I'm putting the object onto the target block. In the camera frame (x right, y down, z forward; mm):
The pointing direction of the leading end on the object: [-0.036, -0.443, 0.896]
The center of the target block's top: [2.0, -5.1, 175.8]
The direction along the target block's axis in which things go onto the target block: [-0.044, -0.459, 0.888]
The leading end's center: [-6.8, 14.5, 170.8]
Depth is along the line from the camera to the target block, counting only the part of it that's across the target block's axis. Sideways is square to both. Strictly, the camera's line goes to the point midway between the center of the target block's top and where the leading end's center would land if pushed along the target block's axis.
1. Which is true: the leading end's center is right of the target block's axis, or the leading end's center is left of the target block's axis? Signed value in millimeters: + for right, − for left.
-10
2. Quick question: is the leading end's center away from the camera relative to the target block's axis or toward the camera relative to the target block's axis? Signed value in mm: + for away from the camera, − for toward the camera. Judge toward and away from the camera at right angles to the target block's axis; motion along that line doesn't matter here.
15
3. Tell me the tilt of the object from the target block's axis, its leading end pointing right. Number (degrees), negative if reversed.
0
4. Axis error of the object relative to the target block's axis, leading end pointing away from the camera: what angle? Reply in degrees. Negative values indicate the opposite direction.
1
